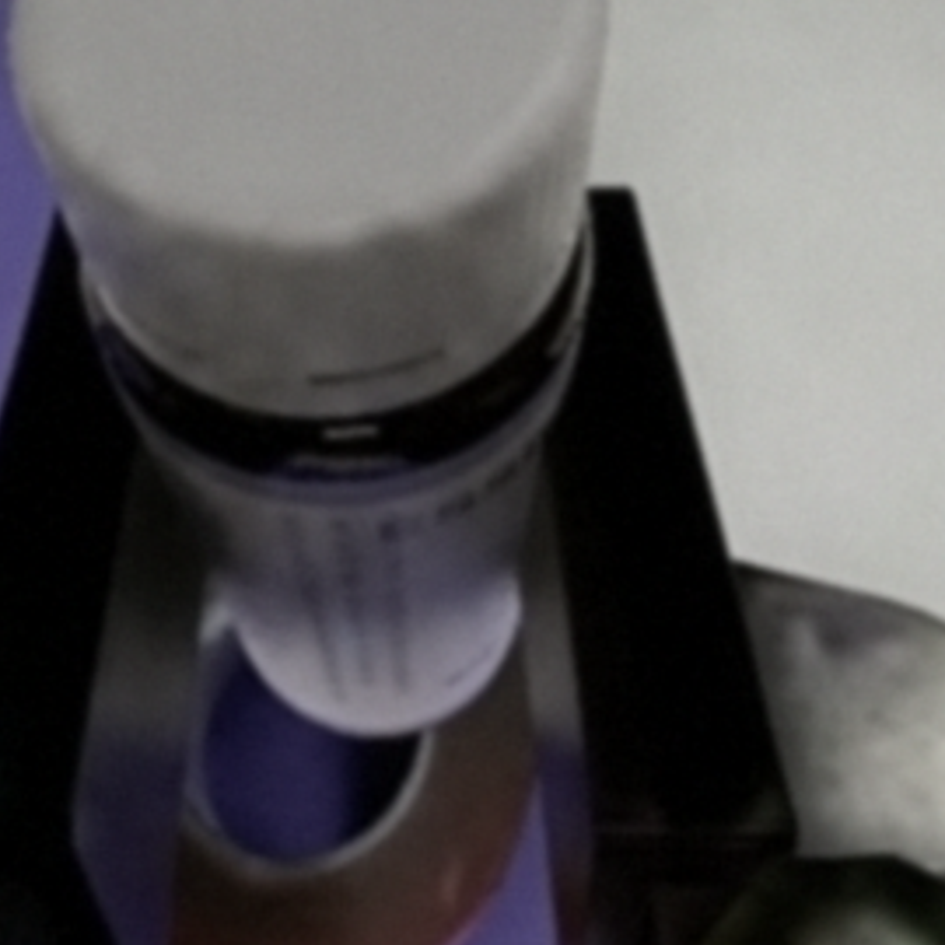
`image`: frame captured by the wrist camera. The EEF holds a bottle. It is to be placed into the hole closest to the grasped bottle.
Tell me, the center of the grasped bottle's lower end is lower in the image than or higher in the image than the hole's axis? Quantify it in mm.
3.1 mm higher
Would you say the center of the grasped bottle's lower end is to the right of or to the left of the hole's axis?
Right
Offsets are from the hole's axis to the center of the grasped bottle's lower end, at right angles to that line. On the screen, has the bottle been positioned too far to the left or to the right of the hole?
It has been positioned too far to the right.
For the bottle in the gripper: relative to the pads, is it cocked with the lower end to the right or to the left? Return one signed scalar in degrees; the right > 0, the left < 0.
0.1
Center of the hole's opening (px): (296, 714)
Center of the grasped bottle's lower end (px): (376, 593)
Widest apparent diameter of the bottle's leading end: 281 px
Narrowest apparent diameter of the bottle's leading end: 273 px
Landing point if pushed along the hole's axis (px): (387, 681)
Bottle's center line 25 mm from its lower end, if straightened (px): (364, 490)
